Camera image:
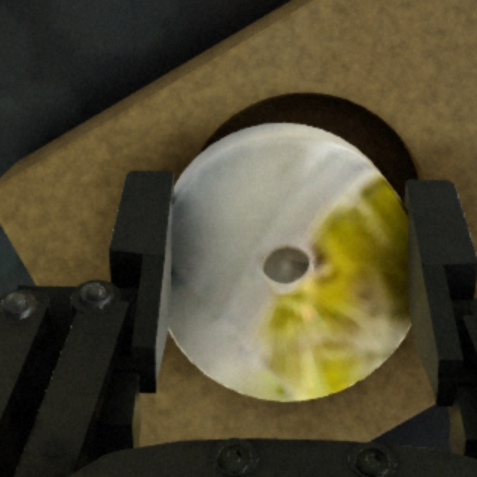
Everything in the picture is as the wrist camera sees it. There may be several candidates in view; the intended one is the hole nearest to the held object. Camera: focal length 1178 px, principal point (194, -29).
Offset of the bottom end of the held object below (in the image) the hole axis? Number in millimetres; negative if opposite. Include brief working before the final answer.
Leading end at (282, 244), hole at (306, 216)
Gap along the axis ≈ 1.1 mm
Pushed straight in, it lands at (282, 242)
Its miss has a component of 26.3 px down in the image
Scale that way ≈ 5.92 px/mm
Offset = 26.3 / 5.92 = 4.4 mm
Final answer: 4.4

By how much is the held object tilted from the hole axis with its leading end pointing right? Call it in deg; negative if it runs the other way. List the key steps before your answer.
Leading end at (282, 244)
10 mm back along its center line: (285, 258)
If it were straight, that would be at (284, 259)
The difference has a component of 0.3 px right
At about 6.31 px/mm, that's 0.3 / 6.31 = 0.0 mm
Its rear end leans asin(0.0 / 10) = 0° that way
Final answer: 0

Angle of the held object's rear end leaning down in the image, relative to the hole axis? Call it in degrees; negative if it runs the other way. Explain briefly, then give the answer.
Leading end at (282, 244)
10 mm back along its center line: (285, 258)
If it were straight, that would be at (284, 259)
The difference has a component of 1.2 px up in the image
At about 6.27 px/mm, that's 1.2 / 6.27 = 0.2 mm
Its rear end leans asin(0.2 / 10) = 1° that way, so its leading end points down in the image
Final answer: -1

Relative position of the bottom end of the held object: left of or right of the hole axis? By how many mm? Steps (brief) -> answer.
Leading end at (282, 244), hole at (306, 216)
Gap along the axis ≈ 1.1 mm
Pushed straight in, it lands at (282, 242)
Its miss has a component of 24.3 px left
Scale that way ≈ 5.96 px/mm
Offset = 24.3 / 5.96 = 4.1 mm
Final answer: 4.1 mm left

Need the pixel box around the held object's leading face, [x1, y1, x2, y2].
[161, 123, 403, 363]

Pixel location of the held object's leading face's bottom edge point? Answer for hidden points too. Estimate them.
(282, 367)

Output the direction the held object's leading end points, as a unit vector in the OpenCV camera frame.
[0.03, 0.00, 1.00]

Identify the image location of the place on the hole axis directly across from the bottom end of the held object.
(306, 218)
